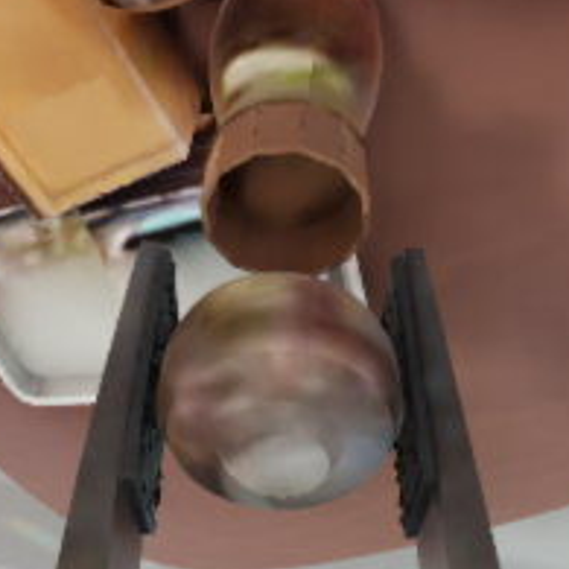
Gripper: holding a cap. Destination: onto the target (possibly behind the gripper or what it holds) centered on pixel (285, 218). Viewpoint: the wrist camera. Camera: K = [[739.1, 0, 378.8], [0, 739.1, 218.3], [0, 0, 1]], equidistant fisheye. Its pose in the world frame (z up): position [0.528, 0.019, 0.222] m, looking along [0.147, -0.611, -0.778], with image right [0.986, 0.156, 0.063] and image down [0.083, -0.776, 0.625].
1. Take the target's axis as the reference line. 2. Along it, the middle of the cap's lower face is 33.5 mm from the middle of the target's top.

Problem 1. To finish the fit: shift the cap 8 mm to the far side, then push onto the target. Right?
Not yet. That move goes the wrong way. Tilt the cap's tail end 11 deg to the far side, pivoting on its leading end. Move the cap 8 mm to the near side. Then push it straight on.

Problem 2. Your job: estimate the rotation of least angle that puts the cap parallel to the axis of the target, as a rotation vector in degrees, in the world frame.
[11, -1, 0]

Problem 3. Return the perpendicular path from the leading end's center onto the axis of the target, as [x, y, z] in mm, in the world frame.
[-0.7, 7.8, 0.0]

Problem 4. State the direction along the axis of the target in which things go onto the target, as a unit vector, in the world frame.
[0.00, 0.00, -1.00]

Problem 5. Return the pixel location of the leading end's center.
x=280, y=363

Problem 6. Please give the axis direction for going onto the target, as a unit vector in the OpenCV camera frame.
[-0.06, -0.63, 0.78]

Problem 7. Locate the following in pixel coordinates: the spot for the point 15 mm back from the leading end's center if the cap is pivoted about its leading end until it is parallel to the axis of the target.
x=277, y=429

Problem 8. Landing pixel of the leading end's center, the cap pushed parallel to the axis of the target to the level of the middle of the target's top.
x=285, y=246
